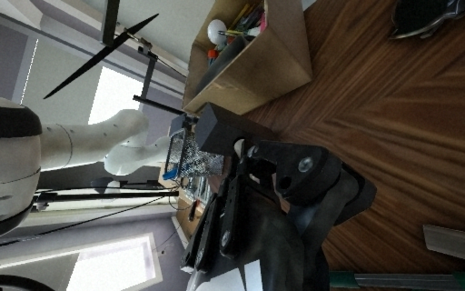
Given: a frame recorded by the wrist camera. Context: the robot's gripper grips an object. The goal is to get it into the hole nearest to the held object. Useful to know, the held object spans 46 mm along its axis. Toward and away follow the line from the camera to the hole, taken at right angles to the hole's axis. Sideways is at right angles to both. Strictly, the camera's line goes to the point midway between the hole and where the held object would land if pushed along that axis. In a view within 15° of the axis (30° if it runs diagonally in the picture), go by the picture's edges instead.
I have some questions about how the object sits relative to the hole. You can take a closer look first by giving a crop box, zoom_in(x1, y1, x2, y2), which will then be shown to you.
zoom_in(190, 90, 290, 190)
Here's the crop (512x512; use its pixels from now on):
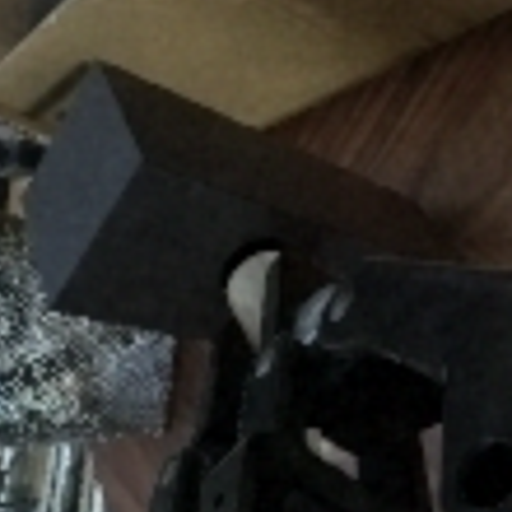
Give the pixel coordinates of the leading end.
(257, 276)
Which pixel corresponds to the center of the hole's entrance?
(255, 268)
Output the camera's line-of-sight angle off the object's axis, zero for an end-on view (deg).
55°
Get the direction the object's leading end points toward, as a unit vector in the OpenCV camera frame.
[-0.39, -0.70, 0.60]
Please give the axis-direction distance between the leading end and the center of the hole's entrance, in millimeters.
3.2 mm
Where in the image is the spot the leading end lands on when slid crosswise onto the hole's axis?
(260, 277)
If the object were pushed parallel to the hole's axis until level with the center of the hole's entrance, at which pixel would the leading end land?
(253, 267)
